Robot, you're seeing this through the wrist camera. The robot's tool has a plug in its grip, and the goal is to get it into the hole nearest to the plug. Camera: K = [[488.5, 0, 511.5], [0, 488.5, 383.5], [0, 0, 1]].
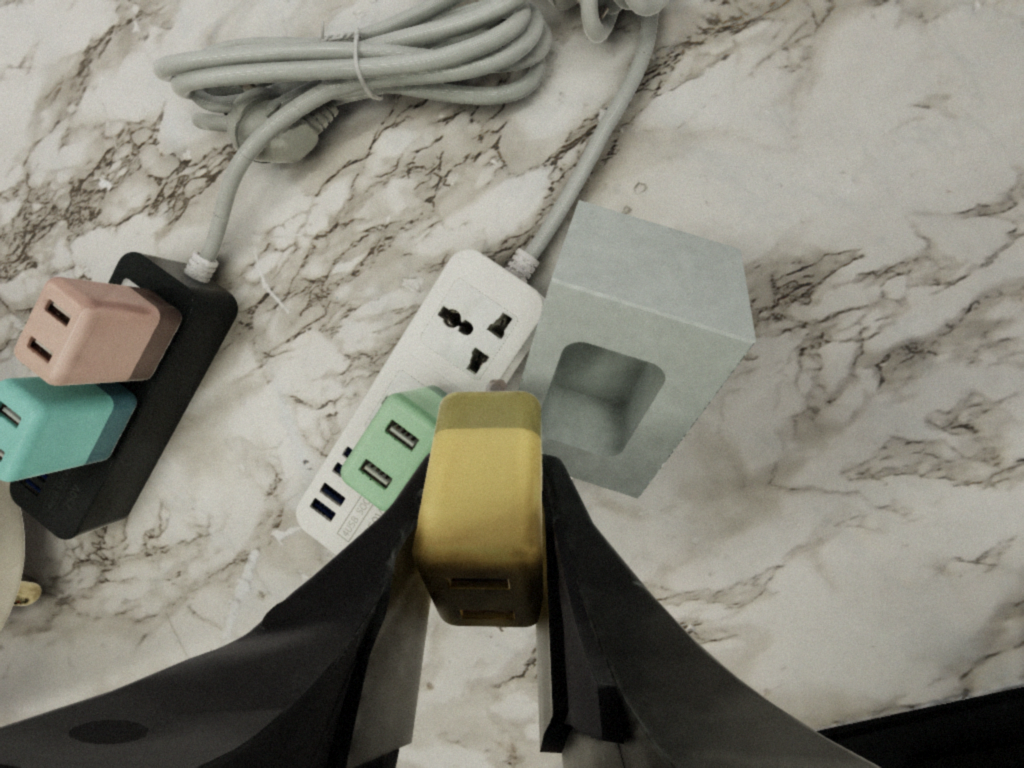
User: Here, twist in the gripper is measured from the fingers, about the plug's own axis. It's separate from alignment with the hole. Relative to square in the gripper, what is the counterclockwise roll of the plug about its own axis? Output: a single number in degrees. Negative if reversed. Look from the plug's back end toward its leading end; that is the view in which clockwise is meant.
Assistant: 5.8
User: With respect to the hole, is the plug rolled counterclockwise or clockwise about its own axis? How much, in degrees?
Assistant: counterclockwise, 14.5 degrees
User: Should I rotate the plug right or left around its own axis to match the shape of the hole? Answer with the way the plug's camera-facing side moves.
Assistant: right
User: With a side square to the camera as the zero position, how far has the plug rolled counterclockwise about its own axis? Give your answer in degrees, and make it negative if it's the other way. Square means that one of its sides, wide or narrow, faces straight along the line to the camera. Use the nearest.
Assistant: 7.7
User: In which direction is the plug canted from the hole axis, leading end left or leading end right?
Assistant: left
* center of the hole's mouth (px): (594, 405)
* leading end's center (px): (498, 395)
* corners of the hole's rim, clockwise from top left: (567, 336), (672, 369), (616, 460), (532, 433)
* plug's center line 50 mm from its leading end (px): (486, 548)
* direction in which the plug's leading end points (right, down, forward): [0.04, -0.72, 0.69]
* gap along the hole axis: 4.9 mm
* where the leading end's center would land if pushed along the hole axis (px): (503, 384)
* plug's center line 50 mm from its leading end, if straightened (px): (444, 540)
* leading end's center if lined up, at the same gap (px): (592, 416)
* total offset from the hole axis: 29.4 mm
